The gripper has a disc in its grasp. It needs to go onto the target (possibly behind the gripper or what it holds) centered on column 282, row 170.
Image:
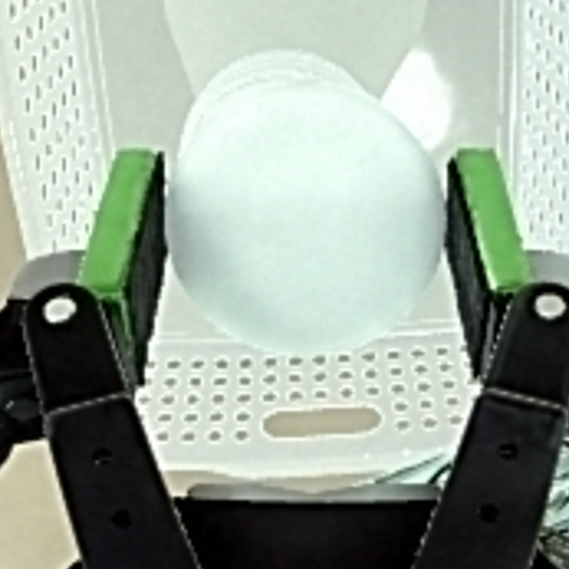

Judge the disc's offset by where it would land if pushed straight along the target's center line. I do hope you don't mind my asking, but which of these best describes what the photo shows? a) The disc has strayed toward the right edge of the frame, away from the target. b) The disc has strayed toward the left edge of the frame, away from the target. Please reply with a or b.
a
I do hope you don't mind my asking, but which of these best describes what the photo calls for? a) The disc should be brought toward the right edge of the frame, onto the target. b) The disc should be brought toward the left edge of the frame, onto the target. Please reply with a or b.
b
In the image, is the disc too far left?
No
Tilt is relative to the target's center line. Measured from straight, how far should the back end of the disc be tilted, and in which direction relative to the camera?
17.5°, away from the camera
